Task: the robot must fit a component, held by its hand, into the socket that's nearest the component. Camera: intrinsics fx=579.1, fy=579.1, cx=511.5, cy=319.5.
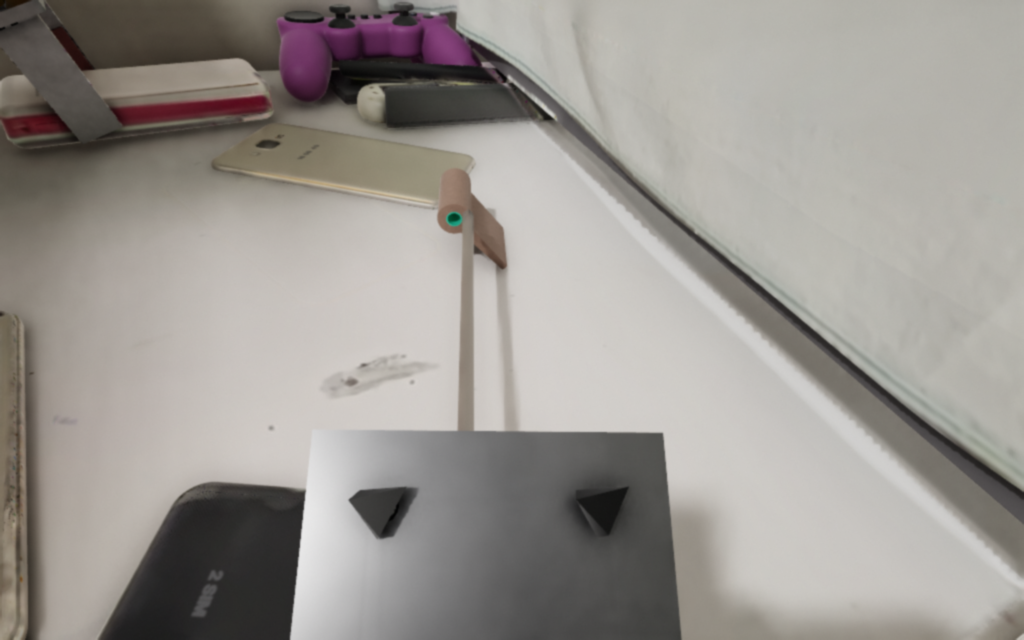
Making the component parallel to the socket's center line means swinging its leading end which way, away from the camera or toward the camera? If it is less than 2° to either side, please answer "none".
none
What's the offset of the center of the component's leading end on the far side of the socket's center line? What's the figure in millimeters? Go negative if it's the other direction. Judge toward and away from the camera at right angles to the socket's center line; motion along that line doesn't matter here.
-6.0
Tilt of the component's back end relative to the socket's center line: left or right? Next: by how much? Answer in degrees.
0°
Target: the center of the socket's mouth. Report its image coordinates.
[454, 219]
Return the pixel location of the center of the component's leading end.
[468, 209]
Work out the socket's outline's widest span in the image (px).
13
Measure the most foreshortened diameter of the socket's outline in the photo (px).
12
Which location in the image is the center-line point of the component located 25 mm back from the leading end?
[467, 237]
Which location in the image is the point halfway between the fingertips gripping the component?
[464, 562]
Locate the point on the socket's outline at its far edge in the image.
[454, 224]
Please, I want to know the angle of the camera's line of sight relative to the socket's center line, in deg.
29
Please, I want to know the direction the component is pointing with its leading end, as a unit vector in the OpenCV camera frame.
[-0.05, -0.63, 0.77]
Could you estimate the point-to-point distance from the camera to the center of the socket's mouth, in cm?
27.8 cm
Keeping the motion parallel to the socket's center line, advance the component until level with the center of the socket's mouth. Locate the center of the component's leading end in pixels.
[468, 208]
